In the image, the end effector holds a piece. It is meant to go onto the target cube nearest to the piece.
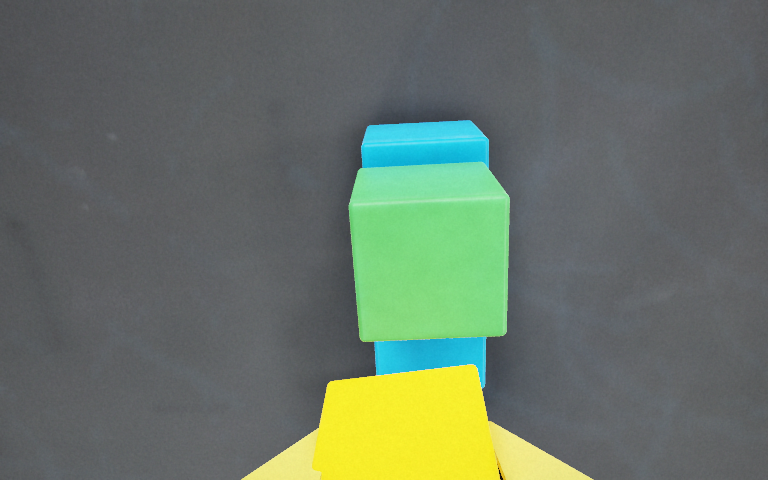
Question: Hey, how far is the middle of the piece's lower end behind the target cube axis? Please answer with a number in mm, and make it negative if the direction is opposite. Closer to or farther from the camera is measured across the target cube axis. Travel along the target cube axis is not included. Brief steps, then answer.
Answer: Leading end at (411, 428), target cube at (430, 344)
Gap along the axis ≈ 33.6 mm
Pushed straight on, it lands at (407, 343)
Its miss has a component of 2.8 px toward the viewer
Scale that way ≈ 3.26 px/mm
Offset = 2.8 / 3.26 = 0.9 mm
So: -0.9
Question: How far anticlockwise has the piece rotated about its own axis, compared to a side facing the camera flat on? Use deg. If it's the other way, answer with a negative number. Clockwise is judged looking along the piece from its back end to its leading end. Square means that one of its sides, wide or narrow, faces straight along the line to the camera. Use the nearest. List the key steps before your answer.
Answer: Across its leading end, its midline runs from (341, 436) to (483, 420)
Square to the camera, that would run from (340, 428) to (484, 427)
So it's rolled about 8° anticlockwise
So: 8
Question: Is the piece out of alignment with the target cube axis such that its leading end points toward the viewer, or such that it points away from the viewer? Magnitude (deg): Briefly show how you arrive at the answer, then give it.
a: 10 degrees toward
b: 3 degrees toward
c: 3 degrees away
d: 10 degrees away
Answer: If it were straight, the piece would be seen about 40° from end-on
It's seen about 43° from end-on
Its back end leans 43 - 40 = 3° away from the viewer, so its leading end points toward the viewer
So: b
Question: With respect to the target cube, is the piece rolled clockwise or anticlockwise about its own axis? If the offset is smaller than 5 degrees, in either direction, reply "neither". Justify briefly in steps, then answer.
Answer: Across its leading end, its midline runs from (341, 436) to (483, 420)
Matched to the target cube, that would run from (340, 429) to (484, 427)
So it's rolled about 7° anticlockwise
So: Anticlockwise
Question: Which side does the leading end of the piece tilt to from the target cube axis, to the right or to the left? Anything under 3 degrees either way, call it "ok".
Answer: ok
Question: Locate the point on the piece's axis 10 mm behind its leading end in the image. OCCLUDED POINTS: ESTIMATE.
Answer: (412, 465)
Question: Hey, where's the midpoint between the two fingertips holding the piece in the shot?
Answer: (413, 470)
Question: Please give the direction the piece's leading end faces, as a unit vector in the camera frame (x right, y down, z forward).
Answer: [0.03, -0.40, 0.92]
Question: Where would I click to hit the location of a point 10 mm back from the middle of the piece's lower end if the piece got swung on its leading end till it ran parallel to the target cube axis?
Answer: (413, 463)
